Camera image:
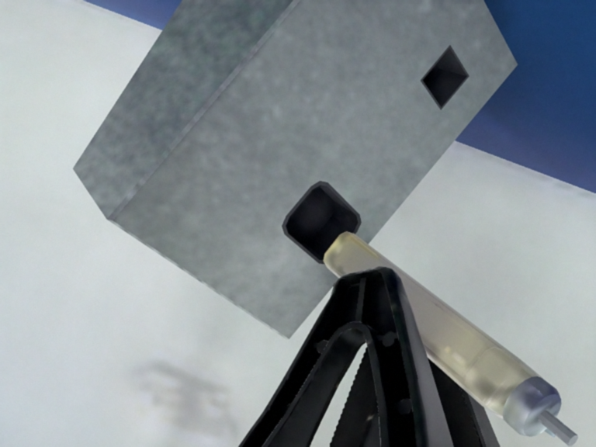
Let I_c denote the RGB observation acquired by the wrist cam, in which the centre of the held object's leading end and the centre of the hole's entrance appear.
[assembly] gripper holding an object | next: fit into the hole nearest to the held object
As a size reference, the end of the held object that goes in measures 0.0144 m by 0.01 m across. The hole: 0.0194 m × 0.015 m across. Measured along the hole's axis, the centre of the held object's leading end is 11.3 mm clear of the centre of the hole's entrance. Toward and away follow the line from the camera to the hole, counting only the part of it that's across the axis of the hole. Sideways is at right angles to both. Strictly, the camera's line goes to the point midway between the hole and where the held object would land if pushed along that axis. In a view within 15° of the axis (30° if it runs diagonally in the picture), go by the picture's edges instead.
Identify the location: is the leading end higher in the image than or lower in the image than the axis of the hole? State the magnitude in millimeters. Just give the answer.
3 mm lower
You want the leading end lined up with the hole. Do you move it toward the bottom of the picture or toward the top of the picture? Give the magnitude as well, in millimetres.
3 mm up
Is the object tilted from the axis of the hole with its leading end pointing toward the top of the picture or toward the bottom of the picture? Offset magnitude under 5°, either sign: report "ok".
ok
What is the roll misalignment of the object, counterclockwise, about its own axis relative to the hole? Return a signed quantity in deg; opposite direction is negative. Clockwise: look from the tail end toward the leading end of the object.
4
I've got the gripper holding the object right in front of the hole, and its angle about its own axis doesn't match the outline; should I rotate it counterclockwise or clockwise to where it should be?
Rotate it 4° clockwise.
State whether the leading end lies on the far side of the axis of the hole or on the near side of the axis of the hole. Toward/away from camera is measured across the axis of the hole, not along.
Far side
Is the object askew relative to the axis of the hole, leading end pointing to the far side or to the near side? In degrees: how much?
1° to the far side
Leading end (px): (347, 255)
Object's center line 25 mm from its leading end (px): (411, 308)
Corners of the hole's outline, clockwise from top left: (320, 179), (362, 221), (325, 265), (280, 227)
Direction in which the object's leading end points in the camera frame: [-0.47, -0.40, 0.79]
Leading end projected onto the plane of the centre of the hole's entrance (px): (322, 236)
